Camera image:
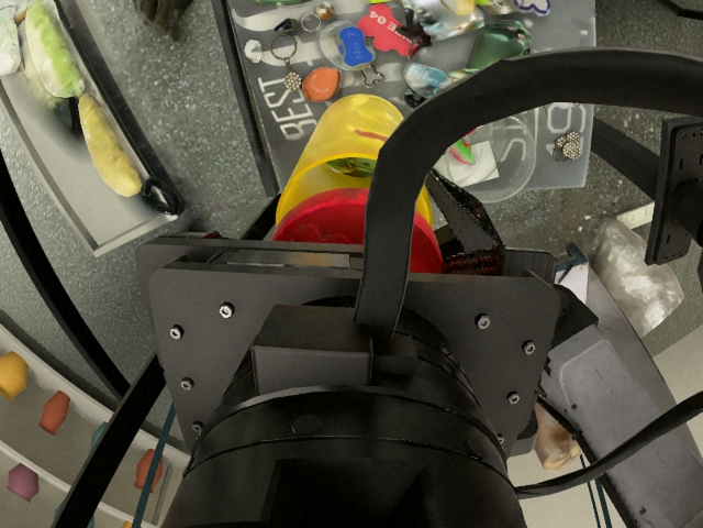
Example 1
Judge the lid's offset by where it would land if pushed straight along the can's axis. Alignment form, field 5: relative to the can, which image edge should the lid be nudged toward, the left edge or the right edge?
Left edge
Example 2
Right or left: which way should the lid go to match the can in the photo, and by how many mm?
Left, 1.0 mm
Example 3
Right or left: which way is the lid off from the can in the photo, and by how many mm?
Right, 1.0 mm
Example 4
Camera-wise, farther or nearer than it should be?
Farther
